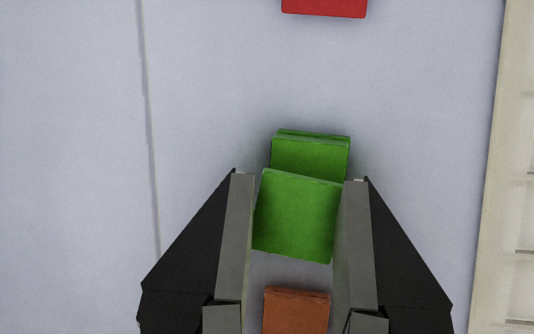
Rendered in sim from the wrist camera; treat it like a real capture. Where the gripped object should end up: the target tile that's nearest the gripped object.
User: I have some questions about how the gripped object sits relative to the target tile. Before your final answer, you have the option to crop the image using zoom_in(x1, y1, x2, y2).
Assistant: zoom_in(200, 110, 400, 310)
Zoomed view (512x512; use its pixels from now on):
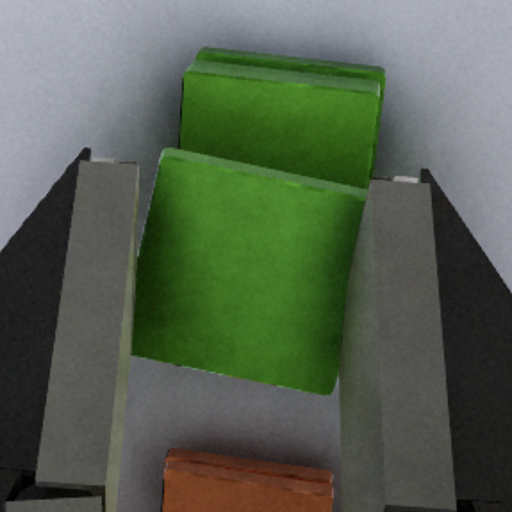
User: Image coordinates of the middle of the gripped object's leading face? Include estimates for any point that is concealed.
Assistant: [249, 269]
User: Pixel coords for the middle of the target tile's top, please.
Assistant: [271, 172]
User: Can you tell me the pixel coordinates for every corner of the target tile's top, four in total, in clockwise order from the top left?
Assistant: [181, 69], [380, 92], [358, 271], [169, 246]
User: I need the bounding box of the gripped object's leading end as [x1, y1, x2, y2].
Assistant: [117, 144, 388, 384]
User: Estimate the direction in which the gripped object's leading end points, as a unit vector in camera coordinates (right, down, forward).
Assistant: [0.04, -0.38, 0.92]
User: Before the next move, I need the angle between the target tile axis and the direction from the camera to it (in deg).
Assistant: 23°
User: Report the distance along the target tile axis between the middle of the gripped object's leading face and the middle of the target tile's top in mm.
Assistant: 28.2 mm
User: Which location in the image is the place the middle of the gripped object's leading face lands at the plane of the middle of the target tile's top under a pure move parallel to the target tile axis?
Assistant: [275, 174]
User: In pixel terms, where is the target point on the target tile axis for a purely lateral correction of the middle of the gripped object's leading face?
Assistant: [245, 266]
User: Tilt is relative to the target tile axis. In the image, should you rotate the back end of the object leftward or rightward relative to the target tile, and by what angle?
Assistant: Leftward, 8°
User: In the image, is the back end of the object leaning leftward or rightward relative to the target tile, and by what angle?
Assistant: Rightward, 8°
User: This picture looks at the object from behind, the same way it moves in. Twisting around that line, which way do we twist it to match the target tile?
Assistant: Counterclockwise.
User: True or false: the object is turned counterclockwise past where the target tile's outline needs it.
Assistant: False
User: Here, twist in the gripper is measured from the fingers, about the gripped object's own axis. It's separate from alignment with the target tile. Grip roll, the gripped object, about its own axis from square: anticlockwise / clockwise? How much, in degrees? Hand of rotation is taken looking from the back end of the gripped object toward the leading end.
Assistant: Clockwise, 9°
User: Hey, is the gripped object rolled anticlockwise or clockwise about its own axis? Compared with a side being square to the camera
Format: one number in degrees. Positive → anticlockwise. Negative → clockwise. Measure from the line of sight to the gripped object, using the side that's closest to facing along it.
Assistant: -15
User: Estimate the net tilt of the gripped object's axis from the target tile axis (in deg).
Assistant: 8°
